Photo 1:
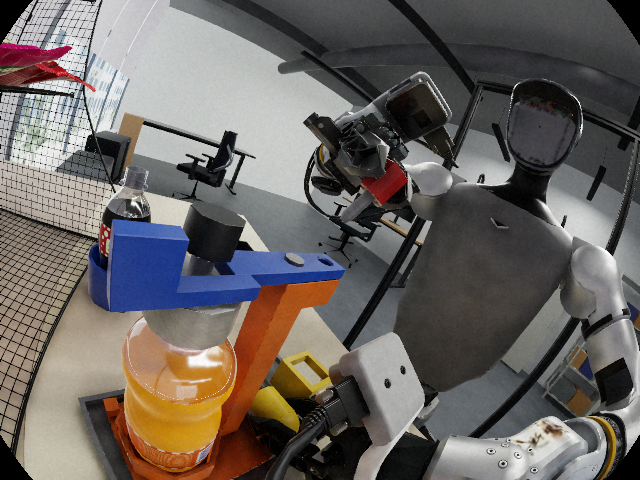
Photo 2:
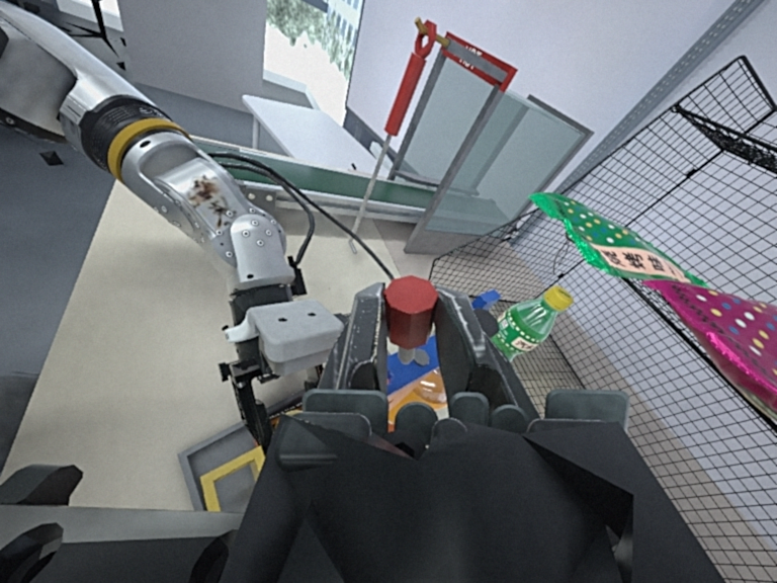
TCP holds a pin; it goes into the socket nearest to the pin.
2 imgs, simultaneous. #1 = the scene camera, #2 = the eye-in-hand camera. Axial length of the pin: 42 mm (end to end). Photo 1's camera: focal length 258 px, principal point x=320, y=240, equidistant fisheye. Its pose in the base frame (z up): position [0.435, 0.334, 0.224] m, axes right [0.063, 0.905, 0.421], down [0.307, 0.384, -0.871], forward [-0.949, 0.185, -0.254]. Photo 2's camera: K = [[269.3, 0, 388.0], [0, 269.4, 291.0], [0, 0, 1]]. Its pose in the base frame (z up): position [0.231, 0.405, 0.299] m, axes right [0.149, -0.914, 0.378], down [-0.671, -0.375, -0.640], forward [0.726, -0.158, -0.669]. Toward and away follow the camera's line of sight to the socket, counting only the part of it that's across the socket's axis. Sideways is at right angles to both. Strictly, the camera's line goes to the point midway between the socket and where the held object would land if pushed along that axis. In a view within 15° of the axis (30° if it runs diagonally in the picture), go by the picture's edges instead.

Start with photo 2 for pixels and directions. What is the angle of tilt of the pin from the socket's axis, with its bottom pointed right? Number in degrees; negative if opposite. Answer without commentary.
+18.6

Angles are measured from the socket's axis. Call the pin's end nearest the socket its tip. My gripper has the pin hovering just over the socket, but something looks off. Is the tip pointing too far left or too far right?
Too far right.

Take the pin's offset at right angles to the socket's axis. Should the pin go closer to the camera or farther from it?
Farther

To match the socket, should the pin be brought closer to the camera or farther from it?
Farther

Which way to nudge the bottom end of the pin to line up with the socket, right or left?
left

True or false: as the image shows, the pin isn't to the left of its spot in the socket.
True
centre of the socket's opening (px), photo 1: x=325, y=261
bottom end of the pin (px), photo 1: x=342, y=220
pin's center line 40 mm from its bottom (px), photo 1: x=394, y=172
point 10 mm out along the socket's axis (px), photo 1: x=332, y=245
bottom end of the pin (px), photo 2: x=405, y=360
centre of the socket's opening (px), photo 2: x=384, y=376
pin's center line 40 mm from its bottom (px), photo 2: x=410, y=296
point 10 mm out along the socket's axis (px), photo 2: x=392, y=367
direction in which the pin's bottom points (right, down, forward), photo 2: [0.00, 0.71, 0.70]
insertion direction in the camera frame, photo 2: [-0.38, 0.64, 0.67]
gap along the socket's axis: 24.4 mm
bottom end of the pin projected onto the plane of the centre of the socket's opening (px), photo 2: x=385, y=383
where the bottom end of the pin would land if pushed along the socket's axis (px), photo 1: x=323, y=258
